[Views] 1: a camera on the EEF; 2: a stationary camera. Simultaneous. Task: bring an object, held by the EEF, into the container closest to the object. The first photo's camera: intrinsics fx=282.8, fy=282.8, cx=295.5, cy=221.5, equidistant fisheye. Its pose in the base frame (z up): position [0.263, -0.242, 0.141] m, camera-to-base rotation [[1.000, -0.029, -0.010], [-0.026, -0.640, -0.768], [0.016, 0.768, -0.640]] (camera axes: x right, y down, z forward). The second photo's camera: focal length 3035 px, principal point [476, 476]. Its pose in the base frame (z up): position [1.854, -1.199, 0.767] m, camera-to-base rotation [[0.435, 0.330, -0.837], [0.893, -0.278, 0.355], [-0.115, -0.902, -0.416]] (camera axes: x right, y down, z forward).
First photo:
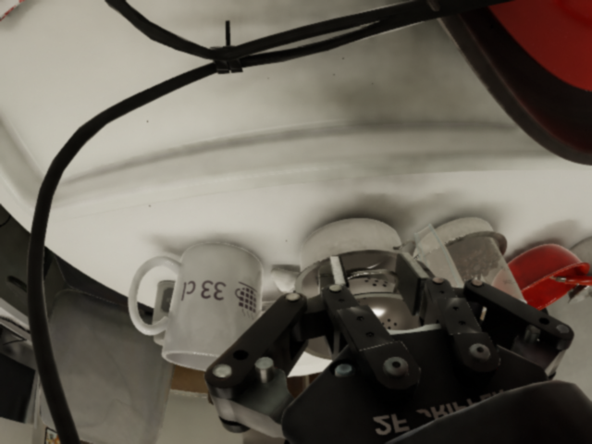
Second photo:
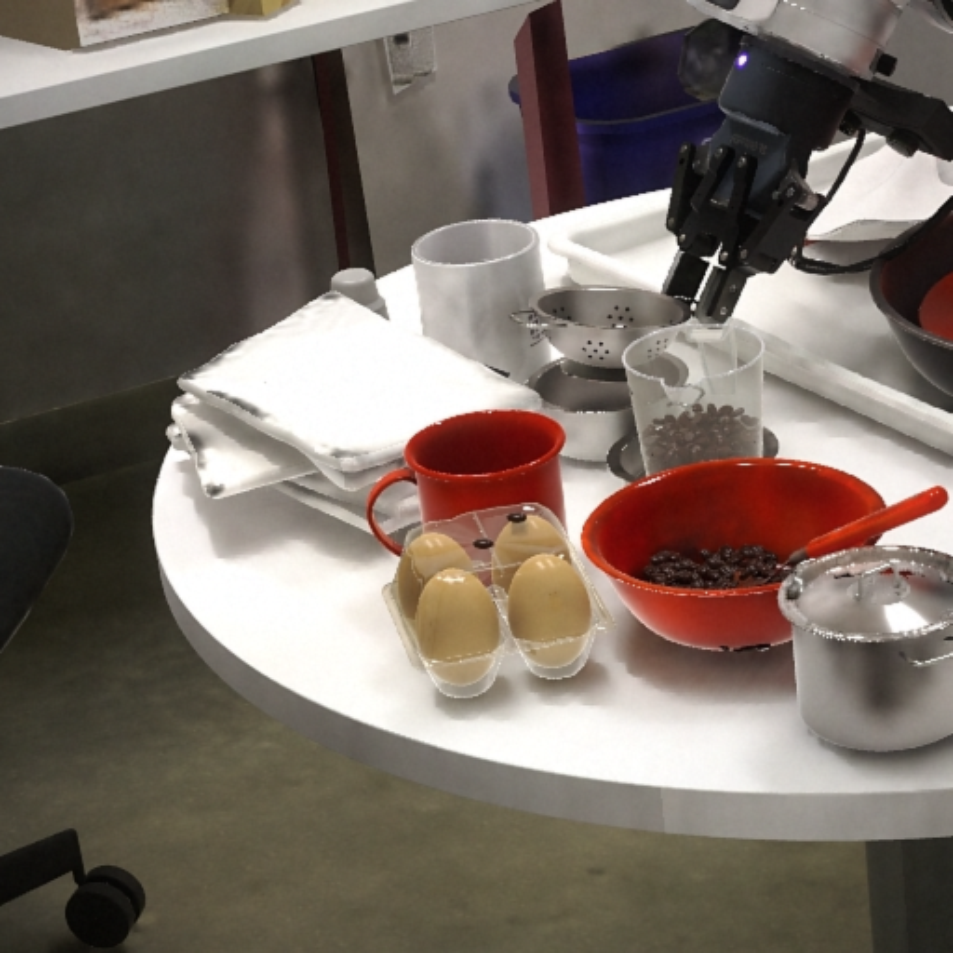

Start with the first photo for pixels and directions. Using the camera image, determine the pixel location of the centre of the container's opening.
[355, 284]
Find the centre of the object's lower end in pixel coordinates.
[355, 290]
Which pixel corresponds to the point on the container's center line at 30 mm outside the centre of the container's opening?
[359, 318]
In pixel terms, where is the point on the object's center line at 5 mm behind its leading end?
[356, 295]
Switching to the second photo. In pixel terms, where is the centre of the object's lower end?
[605, 370]
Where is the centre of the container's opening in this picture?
[607, 378]
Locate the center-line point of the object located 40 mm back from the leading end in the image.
[609, 307]
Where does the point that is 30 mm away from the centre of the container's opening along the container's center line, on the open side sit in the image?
[602, 333]
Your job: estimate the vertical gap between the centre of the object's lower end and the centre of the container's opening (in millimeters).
5.6 mm
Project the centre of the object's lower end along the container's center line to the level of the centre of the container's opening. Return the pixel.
[606, 378]
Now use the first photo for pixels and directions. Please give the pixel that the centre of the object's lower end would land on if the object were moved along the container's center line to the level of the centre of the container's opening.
[354, 284]
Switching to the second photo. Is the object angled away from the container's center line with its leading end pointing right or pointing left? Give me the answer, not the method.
Left
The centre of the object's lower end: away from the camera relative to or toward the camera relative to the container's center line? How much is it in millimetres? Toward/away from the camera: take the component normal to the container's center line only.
Away, 0.7 mm
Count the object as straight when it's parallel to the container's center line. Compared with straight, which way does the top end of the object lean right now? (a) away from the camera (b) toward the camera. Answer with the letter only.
a
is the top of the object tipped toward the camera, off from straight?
no
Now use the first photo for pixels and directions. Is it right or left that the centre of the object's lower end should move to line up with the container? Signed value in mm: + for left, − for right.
-0.8
